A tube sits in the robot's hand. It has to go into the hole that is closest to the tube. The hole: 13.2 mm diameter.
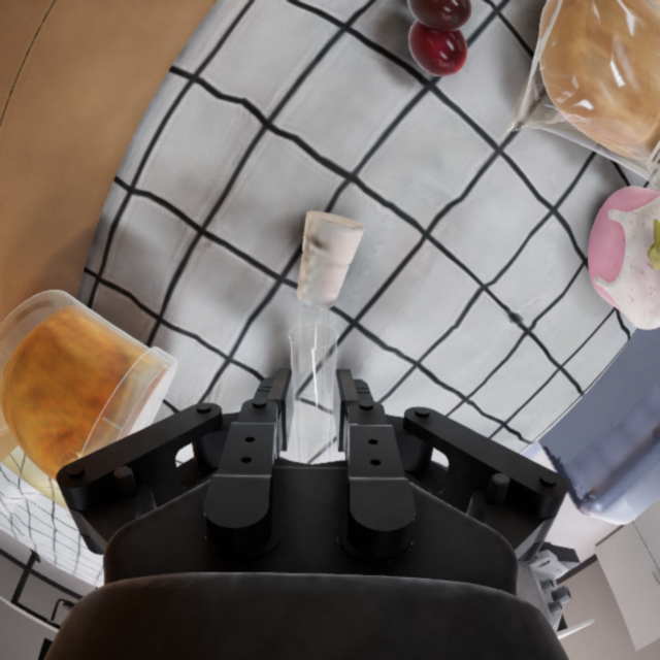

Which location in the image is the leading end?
[314, 305]
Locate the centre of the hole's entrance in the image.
[315, 299]
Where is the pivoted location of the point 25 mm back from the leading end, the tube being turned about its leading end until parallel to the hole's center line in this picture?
[301, 358]
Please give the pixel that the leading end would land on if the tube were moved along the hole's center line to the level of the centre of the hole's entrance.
[316, 297]
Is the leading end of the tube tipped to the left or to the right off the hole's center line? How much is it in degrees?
Left, 13°
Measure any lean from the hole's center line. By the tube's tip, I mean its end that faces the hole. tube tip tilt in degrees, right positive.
-13
